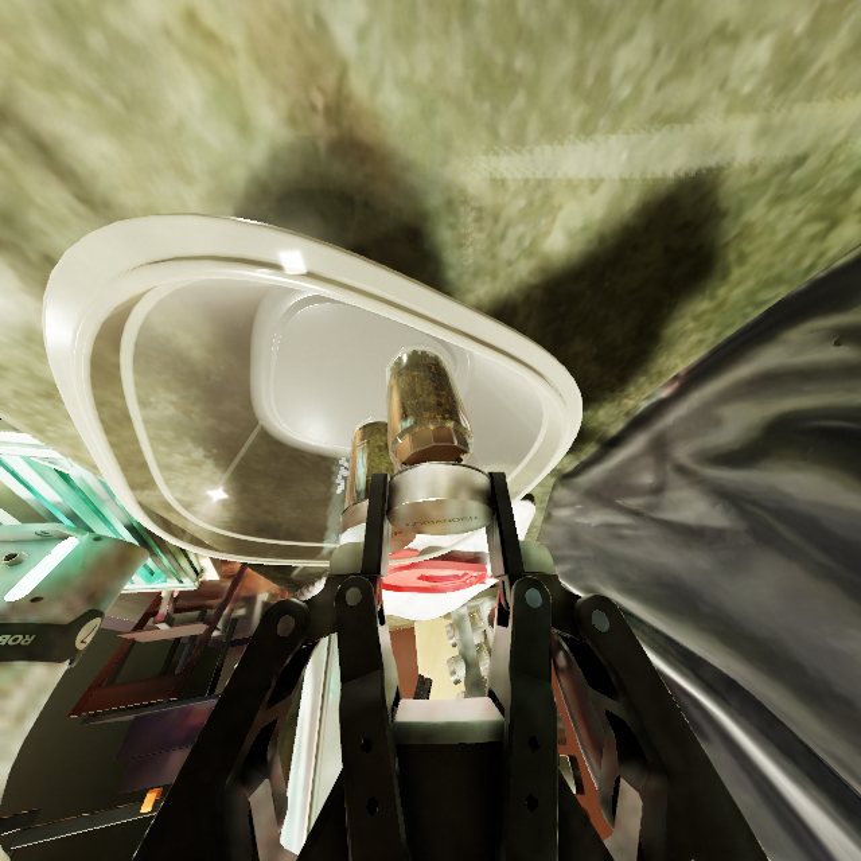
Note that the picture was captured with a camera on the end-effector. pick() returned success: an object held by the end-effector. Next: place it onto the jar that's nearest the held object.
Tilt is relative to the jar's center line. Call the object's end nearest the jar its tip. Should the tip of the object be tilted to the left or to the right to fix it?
The tip should be tilted to the left.

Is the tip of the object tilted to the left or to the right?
The tip is tilted to the right.

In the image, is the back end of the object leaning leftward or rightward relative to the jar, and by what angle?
Leftward, 8°

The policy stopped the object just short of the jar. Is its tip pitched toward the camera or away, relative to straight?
Its tip is pitched toward the camera.

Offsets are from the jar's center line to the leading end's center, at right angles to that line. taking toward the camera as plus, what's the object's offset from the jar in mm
-2.1 mm
